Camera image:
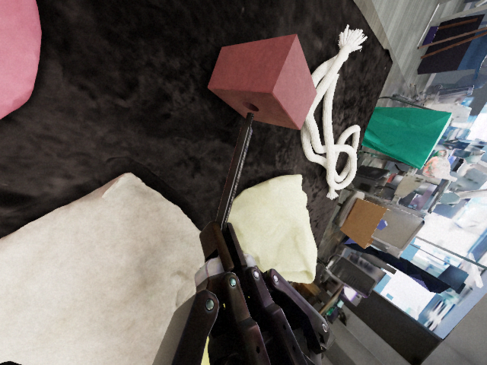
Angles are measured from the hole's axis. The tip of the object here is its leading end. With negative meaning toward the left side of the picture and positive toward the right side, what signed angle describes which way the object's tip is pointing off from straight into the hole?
-7°
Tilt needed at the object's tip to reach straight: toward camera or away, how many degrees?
Toward, 10°
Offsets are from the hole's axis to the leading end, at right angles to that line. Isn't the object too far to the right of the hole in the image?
Yes
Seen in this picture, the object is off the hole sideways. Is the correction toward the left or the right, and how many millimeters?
Toward the left, 3 mm
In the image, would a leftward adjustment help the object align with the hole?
Yes
